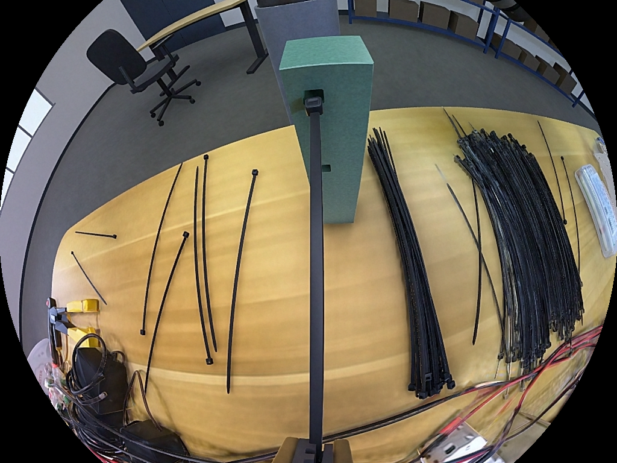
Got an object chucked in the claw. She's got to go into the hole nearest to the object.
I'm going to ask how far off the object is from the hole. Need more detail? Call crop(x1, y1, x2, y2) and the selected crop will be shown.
crop(270, 70, 370, 170)
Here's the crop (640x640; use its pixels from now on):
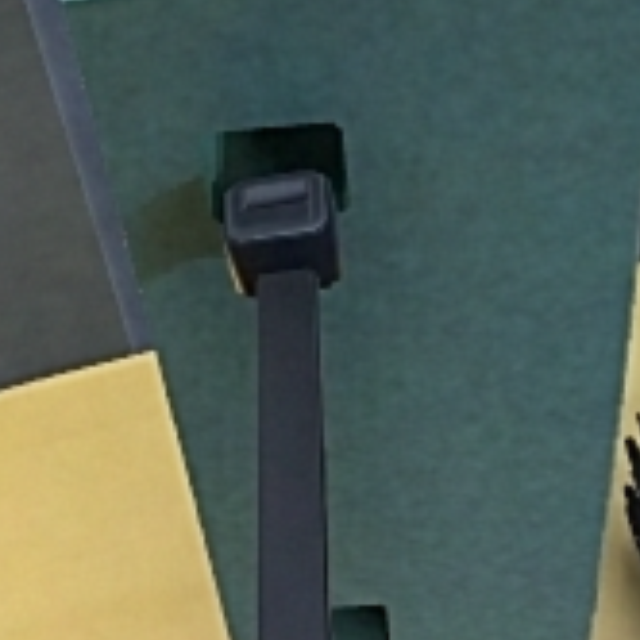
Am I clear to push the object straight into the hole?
Not yet. Roll the object 5 deg clockwise, as seen from its tail end. Then push it straight in.
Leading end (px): (282, 201)
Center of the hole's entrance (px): (275, 173)
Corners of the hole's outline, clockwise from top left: (195, 134), (341, 121), (351, 212), (213, 223)
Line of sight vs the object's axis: 37 deg
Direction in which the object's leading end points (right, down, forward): [0.00, -0.95, 0.31]
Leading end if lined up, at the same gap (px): (275, 201)
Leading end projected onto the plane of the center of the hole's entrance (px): (282, 173)
